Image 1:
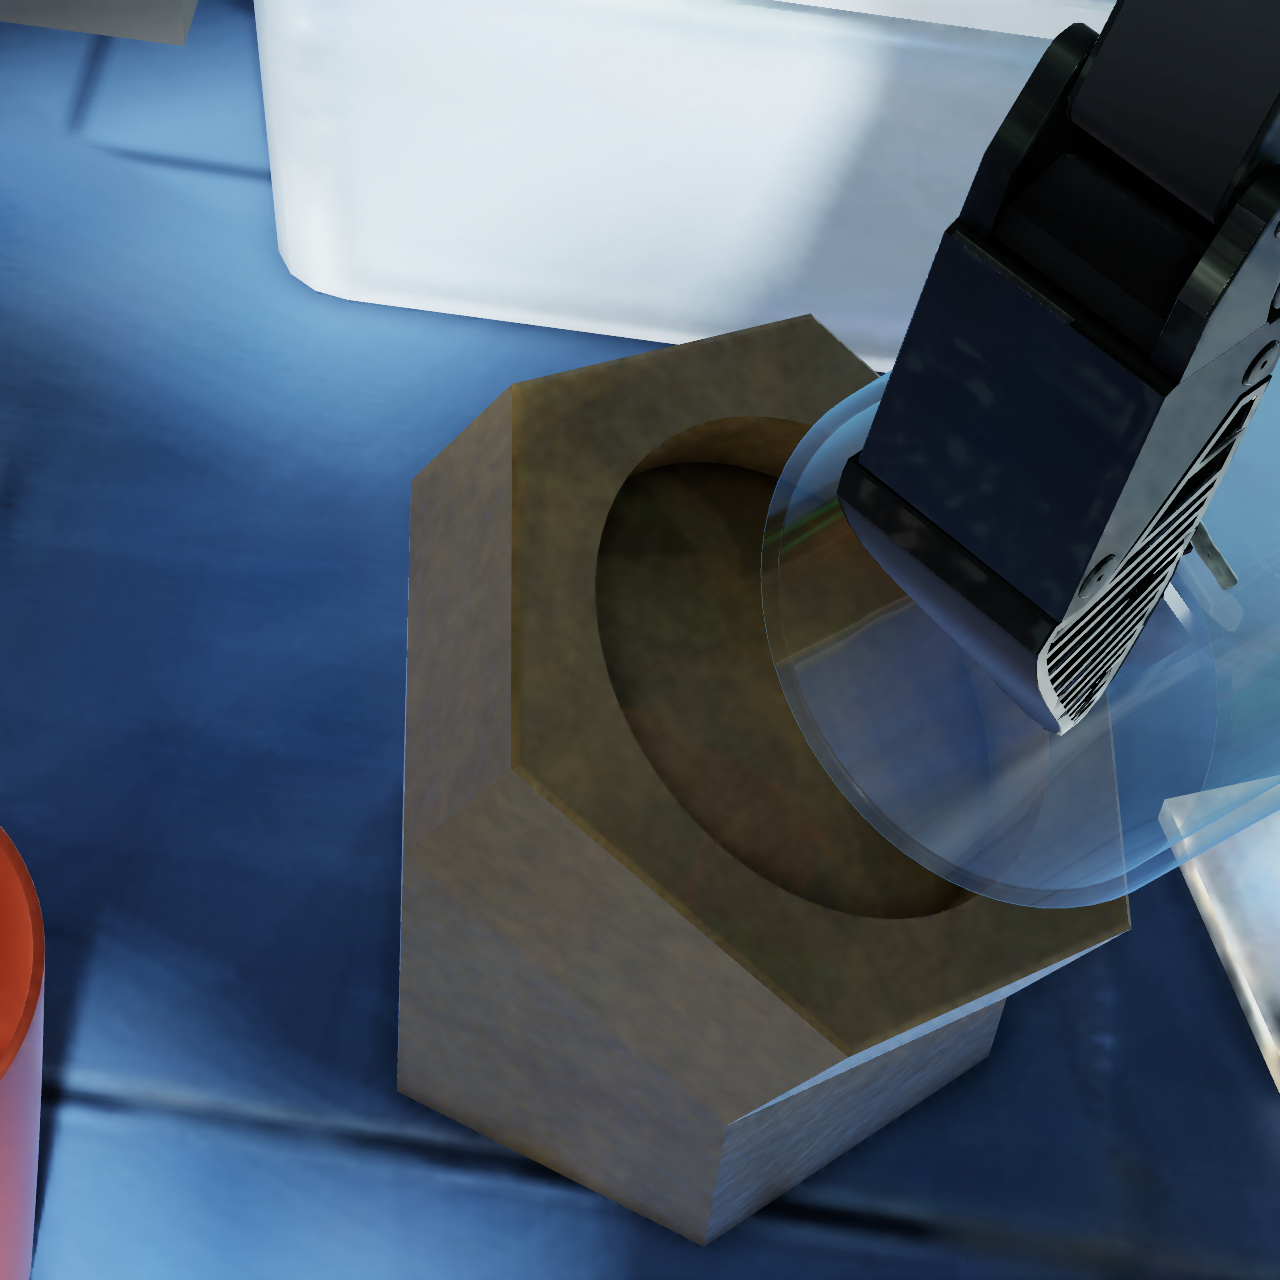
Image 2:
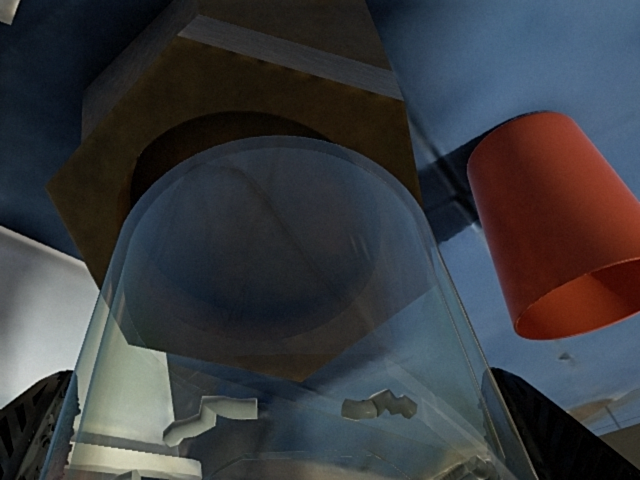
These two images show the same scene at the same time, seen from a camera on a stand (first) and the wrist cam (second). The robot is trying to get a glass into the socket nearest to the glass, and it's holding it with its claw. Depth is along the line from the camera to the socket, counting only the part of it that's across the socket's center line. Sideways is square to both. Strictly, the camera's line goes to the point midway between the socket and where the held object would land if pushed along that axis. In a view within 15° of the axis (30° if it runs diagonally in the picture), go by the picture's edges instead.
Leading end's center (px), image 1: [1003, 635]
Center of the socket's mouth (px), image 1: [830, 660]
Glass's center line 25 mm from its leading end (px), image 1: [1119, 565]
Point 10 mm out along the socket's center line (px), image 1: [871, 630]
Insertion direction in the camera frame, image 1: [-0.53, 0.42, 0.74]
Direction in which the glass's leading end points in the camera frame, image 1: [-0.48, 0.34, 0.81]
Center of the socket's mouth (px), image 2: [249, 238]
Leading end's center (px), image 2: [279, 290]
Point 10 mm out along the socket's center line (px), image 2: [245, 256]
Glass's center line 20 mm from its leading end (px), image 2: [282, 345]
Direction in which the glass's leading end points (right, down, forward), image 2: [-0.10, -0.48, 0.87]
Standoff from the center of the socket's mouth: 39.9 mm
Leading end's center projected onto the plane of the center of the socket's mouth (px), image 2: [288, 209]
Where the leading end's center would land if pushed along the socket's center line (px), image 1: [828, 755]
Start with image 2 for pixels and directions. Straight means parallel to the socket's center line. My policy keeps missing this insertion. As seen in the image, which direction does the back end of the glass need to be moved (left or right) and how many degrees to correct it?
Left, 6 degrees
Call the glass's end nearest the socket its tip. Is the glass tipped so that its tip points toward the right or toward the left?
Its tip points toward the left.
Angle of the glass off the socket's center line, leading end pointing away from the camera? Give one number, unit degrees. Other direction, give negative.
3
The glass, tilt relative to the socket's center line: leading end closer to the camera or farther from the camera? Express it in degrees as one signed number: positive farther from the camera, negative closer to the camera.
3
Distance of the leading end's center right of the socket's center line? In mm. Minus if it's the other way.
9.8
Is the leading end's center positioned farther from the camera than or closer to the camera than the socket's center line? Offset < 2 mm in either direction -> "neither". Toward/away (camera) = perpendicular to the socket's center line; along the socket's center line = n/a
Closer
